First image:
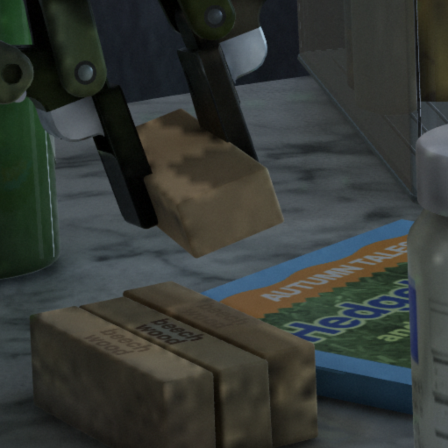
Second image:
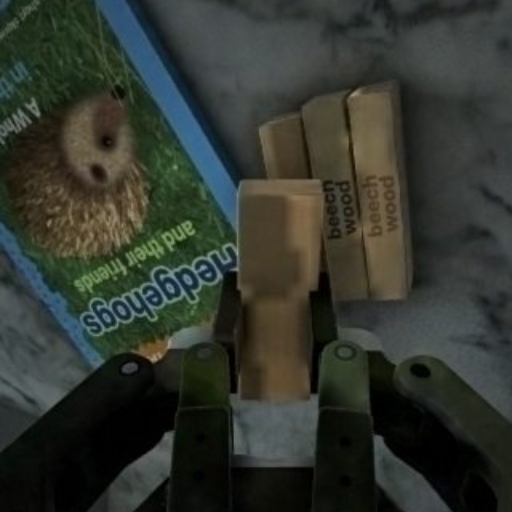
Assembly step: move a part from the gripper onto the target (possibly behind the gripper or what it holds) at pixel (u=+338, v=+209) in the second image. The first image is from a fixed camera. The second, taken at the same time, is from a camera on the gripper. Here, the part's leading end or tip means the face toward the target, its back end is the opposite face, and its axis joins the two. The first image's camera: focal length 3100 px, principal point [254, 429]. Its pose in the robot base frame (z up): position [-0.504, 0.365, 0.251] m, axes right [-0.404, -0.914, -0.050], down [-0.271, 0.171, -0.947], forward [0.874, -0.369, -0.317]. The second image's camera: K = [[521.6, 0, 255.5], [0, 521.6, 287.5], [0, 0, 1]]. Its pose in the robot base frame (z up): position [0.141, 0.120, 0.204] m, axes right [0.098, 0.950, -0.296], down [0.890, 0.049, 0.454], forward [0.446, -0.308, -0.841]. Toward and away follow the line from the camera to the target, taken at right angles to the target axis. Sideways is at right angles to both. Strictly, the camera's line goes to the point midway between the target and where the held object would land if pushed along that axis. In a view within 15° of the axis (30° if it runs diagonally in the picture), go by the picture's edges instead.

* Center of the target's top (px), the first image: [169, 331]
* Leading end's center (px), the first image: [197, 208]
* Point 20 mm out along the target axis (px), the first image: [165, 255]
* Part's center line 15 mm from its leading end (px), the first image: [180, 155]
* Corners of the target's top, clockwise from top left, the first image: [75, 305], [125, 295], [269, 359], [217, 370]
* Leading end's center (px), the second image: [277, 286]
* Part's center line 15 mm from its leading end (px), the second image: [277, 308]
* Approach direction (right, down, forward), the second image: [0.30, -0.45, 0.84]
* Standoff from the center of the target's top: 25.9 mm
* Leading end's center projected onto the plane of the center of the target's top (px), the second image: [294, 255]
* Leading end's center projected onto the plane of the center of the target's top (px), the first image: [203, 303]

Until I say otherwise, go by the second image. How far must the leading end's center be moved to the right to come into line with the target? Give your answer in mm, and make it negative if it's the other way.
5.9

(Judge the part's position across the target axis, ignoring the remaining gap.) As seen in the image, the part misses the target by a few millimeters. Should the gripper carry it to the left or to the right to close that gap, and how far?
To the right, 5.9 mm

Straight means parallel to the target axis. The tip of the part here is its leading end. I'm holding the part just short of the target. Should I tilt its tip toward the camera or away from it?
Toward the camera.

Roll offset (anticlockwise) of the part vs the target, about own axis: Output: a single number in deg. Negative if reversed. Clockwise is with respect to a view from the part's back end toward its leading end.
-13

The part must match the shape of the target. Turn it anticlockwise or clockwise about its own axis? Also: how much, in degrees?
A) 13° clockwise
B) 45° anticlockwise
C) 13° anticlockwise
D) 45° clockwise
C

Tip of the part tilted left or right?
Left

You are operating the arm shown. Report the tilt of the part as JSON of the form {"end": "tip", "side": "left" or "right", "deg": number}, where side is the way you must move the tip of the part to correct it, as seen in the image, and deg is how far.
{"end": "tip", "side": "right", "deg": 14}

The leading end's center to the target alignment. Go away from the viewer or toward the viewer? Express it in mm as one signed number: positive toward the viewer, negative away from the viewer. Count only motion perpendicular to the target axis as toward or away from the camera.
24.6

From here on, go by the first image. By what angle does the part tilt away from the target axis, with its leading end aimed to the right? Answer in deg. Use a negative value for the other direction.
14

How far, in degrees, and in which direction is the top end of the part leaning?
14° to the left
